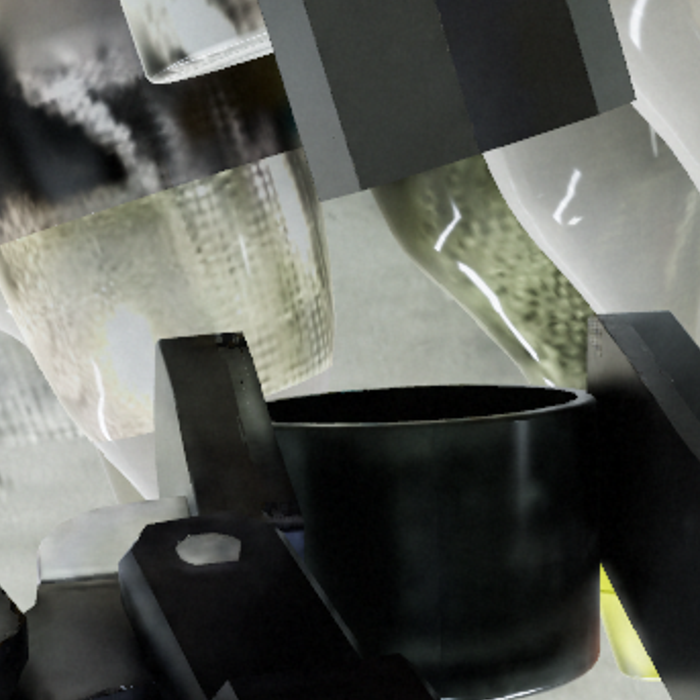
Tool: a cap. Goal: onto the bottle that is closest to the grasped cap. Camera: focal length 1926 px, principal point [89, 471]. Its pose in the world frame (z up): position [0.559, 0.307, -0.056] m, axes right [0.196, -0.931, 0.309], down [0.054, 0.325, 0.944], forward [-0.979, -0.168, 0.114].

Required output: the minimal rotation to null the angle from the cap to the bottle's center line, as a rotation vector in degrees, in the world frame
[14, 4, 0]
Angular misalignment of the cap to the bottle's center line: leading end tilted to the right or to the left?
Right
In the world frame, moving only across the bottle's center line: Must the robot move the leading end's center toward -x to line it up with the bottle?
No
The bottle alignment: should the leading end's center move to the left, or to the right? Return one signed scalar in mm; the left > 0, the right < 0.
-12.1
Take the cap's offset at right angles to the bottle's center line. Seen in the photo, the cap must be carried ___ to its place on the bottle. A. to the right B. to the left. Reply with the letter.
A
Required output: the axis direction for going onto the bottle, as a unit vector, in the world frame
[0.00, 0.00, -1.00]
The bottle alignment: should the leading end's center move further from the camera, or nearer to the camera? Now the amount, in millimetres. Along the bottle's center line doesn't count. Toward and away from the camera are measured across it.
Can't tell exactly from this view: probably between 5.0 mm nearer and 15.0 mm further. I'd look again from closer, or from another side.
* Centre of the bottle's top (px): [474, 152]
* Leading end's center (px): [405, 401]
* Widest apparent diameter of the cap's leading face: 376 px
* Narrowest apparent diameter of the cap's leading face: 42 px
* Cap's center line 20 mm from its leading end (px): [416, 620]
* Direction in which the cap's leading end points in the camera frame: [-0.07, -0.99, -0.13]
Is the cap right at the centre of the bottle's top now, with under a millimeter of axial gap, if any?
No
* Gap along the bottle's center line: 19.1 mm
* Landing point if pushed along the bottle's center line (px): [342, 195]
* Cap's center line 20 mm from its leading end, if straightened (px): [469, 611]
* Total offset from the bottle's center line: 12.5 mm
